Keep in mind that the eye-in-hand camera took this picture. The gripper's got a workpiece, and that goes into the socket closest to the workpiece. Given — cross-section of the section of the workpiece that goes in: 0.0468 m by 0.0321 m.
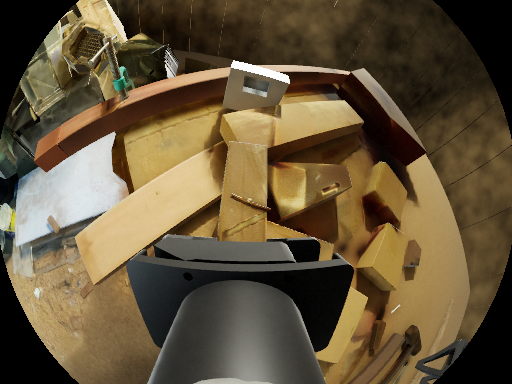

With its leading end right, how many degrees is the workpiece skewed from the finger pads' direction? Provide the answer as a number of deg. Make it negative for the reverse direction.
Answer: +4
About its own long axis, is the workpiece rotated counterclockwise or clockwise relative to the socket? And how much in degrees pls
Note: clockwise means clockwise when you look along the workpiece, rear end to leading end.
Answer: 8 deg counterclockwise
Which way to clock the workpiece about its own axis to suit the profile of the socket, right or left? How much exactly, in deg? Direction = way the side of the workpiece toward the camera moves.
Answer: 8 deg right
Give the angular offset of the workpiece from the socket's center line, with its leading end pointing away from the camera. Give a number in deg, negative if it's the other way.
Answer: +2
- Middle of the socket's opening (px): (256, 86)
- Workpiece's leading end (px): (248, 151)
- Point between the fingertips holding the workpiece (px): (241, 245)
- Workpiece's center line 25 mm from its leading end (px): (246, 168)
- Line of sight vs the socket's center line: 33 deg
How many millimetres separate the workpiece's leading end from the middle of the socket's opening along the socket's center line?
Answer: Hard to tell from this far: roughly 131 to 164 mm. A closer look would help.
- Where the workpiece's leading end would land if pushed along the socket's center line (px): (256, 86)
